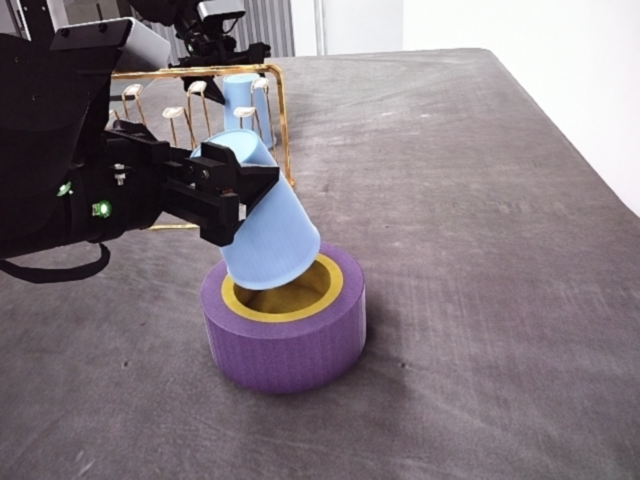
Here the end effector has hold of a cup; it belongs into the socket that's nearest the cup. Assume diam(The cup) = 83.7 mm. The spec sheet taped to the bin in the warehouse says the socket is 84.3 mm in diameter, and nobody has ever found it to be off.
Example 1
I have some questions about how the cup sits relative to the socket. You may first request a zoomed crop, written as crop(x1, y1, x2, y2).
crop(160, 160, 360, 360)
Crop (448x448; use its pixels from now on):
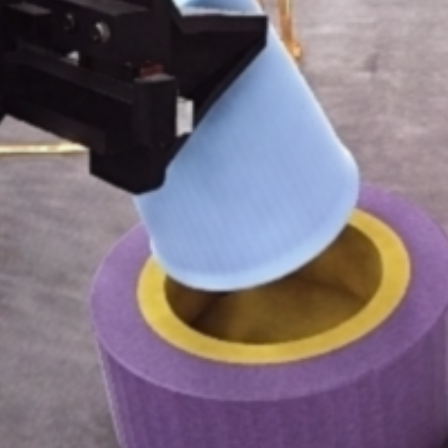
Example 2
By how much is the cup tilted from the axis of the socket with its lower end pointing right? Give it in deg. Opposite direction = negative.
14.4
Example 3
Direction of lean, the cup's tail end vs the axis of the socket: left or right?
left
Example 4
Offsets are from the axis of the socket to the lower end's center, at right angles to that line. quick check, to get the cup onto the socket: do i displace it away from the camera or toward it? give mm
toward the camera, 10 mm
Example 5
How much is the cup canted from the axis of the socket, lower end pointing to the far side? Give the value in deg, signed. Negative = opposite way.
8.8
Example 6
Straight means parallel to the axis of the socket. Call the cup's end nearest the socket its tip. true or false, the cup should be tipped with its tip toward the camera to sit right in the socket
true
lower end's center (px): (254, 206)
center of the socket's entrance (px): (273, 273)
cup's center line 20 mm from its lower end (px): (235, 169)
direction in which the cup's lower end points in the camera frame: [0.28, 0.70, 0.66]
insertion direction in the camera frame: [0.06, 0.84, 0.54]
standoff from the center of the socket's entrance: 25 mm
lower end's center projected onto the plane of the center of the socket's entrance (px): (261, 260)
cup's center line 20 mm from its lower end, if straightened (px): (248, 162)
